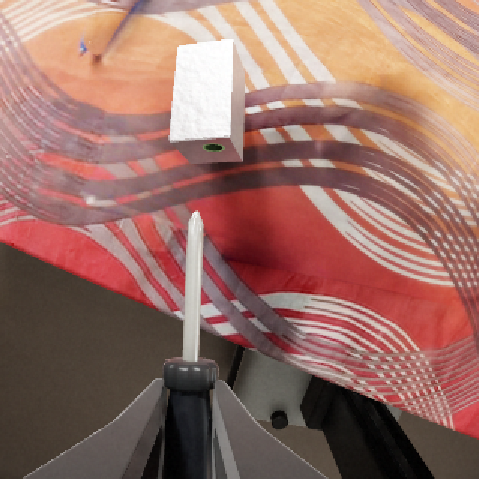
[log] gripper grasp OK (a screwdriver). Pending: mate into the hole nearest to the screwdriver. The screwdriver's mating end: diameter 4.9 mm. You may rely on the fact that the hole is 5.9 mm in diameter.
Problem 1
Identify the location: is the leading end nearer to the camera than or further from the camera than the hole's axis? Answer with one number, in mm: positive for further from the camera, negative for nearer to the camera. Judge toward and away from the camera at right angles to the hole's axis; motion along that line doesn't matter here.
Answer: -3.7

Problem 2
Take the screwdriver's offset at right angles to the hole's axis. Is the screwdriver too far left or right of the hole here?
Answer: left

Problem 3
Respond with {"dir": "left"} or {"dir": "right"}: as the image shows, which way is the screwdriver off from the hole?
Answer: {"dir": "left"}
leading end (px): (196, 211)
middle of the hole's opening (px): (213, 147)
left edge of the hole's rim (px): (204, 147)
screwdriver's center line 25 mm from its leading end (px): (192, 294)
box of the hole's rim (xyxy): [204, 144, 222, 150]
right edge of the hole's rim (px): (222, 148)
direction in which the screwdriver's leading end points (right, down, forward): [0.04, -1.00, -0.04]
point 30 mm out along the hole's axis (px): (209, 237)
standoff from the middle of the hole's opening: 22.7 mm
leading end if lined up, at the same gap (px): (210, 214)
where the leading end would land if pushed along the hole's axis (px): (200, 142)
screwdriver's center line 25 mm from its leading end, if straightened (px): (192, 294)
